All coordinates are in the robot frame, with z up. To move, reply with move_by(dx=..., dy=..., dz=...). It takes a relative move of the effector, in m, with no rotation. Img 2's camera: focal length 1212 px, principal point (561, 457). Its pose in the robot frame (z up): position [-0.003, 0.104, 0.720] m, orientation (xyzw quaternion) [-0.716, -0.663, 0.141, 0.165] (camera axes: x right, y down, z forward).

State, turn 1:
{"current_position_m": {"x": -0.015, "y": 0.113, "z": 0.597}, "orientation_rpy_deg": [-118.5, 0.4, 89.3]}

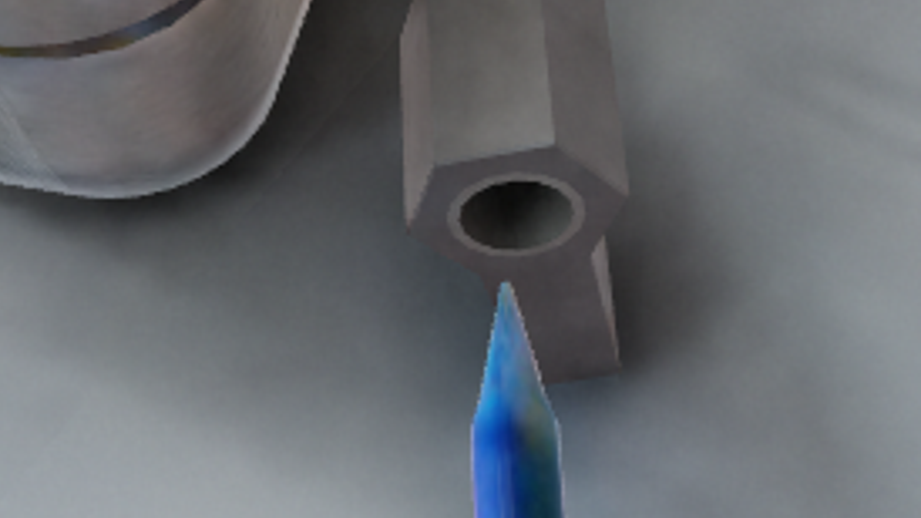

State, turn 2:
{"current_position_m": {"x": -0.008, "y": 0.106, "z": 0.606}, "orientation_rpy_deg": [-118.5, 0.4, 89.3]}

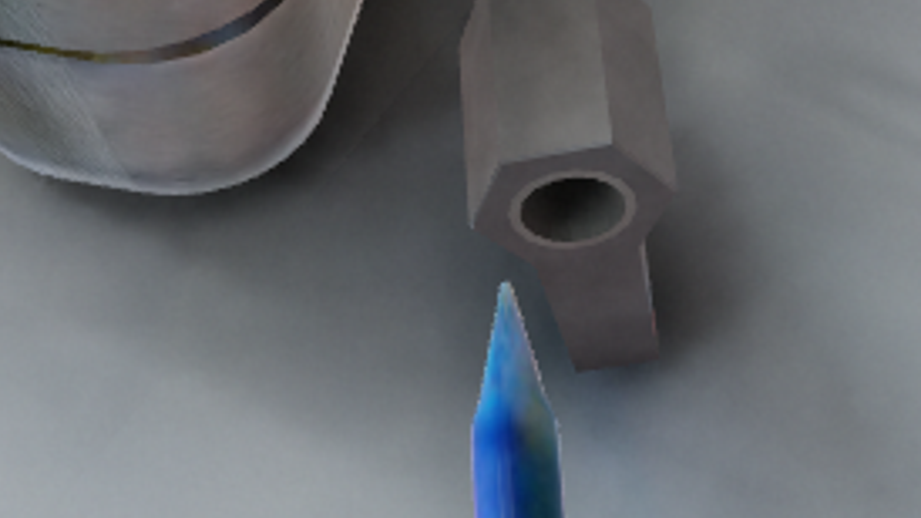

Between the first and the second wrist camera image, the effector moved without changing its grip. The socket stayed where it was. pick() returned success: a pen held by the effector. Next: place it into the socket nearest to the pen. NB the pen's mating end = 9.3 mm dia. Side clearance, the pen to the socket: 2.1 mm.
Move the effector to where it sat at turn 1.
move_by(dx=-0.007, dy=0.007, dz=-0.009)
